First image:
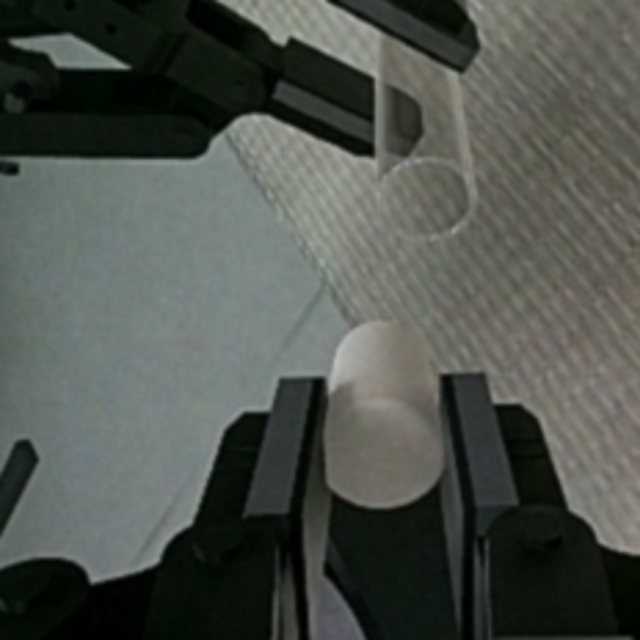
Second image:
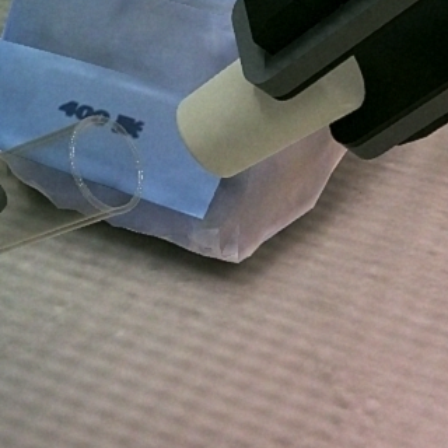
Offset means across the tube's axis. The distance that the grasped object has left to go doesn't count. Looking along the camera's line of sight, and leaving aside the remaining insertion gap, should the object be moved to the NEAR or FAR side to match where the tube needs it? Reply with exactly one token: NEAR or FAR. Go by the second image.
FAR
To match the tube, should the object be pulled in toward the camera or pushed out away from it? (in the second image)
Pushed out
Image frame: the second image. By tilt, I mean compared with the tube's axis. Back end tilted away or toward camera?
away
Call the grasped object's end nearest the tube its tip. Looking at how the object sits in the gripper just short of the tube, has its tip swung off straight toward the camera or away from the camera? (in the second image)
Its tip has swung 9° toward the camera.
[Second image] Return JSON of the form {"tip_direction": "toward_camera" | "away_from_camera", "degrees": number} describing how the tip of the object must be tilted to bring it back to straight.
{"tip_direction": "away_from_camera", "degrees": 9}
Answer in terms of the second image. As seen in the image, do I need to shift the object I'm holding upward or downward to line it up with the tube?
upward
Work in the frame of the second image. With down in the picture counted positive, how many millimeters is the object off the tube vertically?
2.0 mm
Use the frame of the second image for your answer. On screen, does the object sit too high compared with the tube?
No
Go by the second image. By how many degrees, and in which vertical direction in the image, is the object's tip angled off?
11° down
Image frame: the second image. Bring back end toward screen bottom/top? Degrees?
Toward screen bottom, 11°
